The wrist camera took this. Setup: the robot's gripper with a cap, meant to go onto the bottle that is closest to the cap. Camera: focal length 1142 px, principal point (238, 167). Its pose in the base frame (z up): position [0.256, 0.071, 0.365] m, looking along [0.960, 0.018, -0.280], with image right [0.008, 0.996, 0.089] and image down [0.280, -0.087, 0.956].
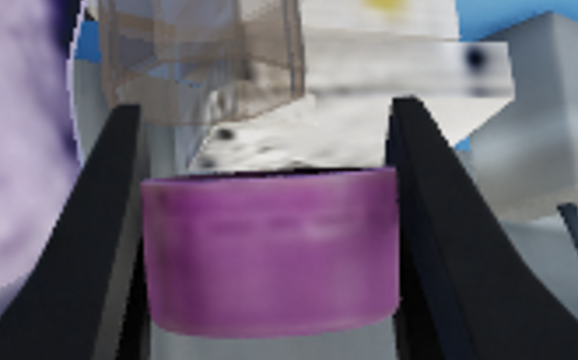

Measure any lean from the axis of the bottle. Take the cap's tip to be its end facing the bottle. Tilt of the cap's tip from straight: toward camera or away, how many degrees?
Toward, 18°
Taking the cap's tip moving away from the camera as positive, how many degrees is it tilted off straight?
-18°
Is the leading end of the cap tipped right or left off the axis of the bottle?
Right
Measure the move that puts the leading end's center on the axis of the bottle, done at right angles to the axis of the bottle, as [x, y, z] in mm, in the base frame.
[-3.2, -6.2, 0.0]
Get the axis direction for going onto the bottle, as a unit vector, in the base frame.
[0.00, 0.00, -1.00]
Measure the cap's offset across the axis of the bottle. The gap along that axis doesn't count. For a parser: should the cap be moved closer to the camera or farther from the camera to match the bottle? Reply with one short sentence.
It should be moved closer to the camera.
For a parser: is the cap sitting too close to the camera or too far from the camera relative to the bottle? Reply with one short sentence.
It is too far from the camera.
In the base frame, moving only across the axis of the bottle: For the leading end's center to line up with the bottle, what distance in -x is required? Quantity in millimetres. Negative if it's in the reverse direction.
3.2
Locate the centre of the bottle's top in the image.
(206, 93)
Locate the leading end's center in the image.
(267, 173)
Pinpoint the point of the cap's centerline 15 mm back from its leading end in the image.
(274, 300)
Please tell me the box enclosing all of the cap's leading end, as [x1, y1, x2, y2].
[137, 165, 397, 182]
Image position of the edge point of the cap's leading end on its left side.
(137, 180)
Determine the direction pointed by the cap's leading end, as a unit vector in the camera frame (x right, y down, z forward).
[-0.06, -1.00, -0.03]
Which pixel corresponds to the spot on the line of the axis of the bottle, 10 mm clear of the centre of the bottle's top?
(213, 175)
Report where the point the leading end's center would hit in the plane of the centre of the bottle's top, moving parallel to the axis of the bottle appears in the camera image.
(259, 97)
